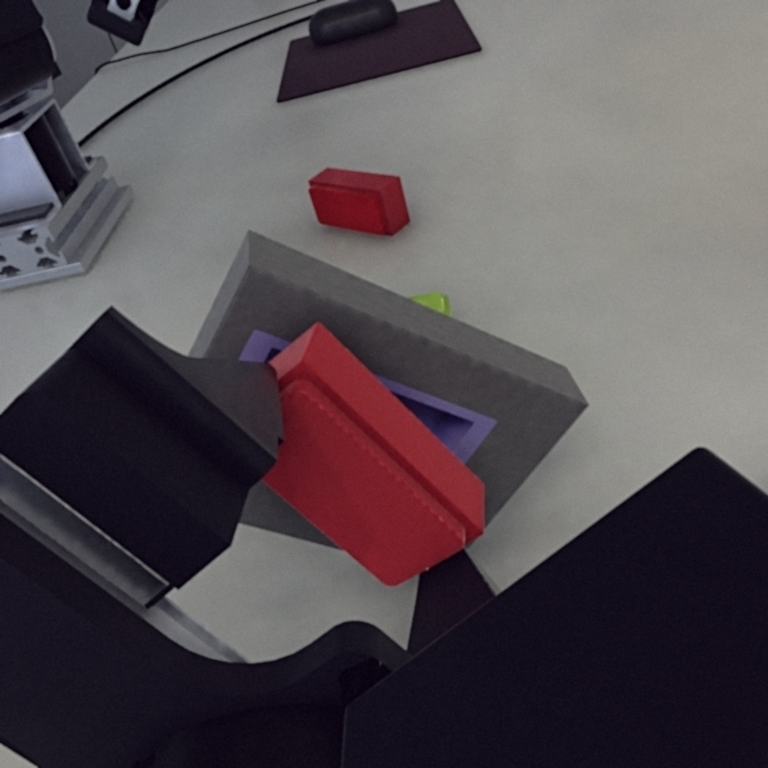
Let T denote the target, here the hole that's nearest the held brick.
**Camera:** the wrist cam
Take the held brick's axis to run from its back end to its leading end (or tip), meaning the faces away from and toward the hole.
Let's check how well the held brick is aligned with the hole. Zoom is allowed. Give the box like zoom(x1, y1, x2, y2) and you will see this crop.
zoom(160, 110, 630, 580)
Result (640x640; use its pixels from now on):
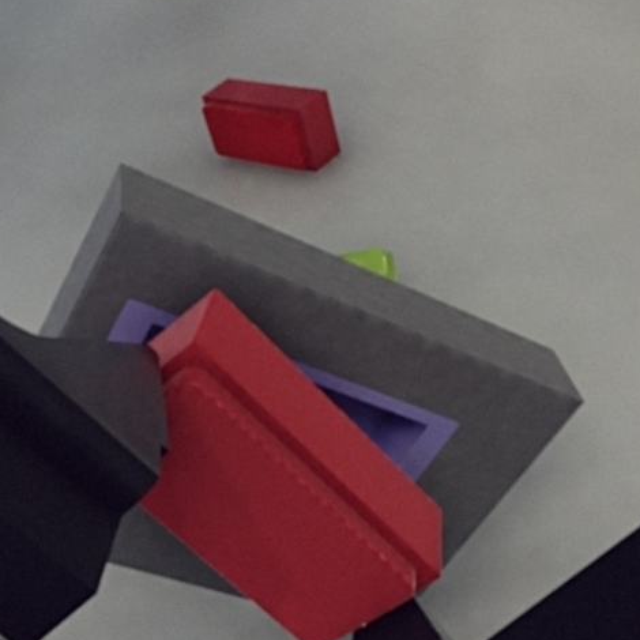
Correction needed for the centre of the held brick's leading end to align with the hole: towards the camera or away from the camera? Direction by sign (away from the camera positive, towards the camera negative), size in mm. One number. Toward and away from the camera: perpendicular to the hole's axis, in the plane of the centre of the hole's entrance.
+8.1
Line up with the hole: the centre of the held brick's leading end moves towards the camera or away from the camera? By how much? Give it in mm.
Away, 8.1 mm
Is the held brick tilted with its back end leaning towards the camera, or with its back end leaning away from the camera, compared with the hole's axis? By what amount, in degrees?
Towards, 6 degrees
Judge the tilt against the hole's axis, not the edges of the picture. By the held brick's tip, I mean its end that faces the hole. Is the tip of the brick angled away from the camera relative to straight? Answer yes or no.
yes
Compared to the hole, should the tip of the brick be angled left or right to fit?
Left.
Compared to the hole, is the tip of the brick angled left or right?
Right.
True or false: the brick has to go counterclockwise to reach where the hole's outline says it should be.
True.
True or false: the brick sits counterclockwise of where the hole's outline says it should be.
False.
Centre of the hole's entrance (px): [261, 434]
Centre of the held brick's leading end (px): [274, 447]
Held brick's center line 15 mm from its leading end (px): [263, 495]
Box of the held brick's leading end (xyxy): [101, 287, 442, 581]
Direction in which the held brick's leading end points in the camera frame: [0.11, -0.52, 0.85]
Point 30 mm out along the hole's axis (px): [279, 536]
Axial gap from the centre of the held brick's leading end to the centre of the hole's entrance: 14.0 mm
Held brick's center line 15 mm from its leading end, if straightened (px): [285, 500]
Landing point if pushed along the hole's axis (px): [266, 403]
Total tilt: 16 degrees
